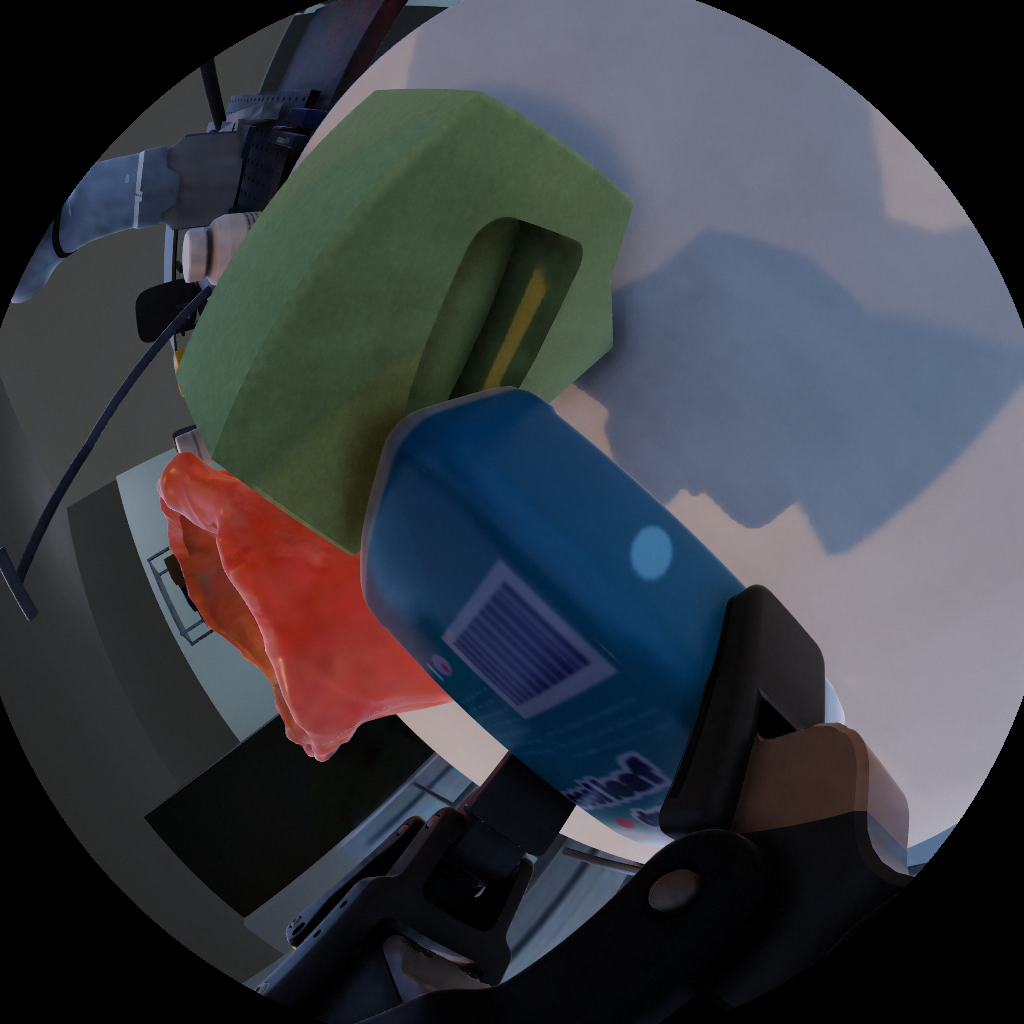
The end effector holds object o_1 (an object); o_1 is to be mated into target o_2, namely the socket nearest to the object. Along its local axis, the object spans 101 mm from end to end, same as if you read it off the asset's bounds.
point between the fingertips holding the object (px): (663, 676)
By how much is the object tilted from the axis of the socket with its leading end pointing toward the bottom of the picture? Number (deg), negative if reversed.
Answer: -0.7
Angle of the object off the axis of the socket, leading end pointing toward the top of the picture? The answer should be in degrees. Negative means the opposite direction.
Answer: 0.7
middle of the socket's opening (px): (484, 370)
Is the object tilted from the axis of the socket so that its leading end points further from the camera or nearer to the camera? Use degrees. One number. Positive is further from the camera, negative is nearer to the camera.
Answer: 0.7
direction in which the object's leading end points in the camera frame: [-0.71, -0.67, 0.20]
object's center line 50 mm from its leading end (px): (596, 669)
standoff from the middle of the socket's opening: 7.9 mm
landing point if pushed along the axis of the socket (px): (396, 473)
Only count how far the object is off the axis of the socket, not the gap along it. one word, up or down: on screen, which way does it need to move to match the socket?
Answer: up
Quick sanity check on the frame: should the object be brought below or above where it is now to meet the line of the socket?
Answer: Above
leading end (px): (419, 497)
